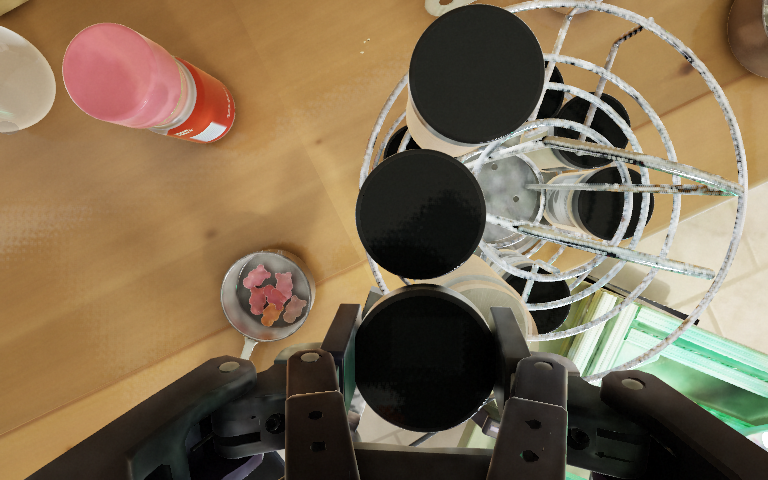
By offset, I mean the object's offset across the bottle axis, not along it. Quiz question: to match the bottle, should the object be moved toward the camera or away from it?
Away from it
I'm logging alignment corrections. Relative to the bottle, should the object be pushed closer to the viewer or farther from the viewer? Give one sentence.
It should be pushed farther from the viewer.
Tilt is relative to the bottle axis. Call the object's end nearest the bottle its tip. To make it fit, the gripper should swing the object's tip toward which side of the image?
Left
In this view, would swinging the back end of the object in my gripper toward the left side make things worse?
Yes
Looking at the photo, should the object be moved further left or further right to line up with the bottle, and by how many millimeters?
Further right, 19 mm
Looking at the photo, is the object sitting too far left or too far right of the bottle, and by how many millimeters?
Too far left, 19 mm
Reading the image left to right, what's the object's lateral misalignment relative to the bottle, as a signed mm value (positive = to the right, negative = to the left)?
-19 mm
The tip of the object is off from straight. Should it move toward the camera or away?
toward
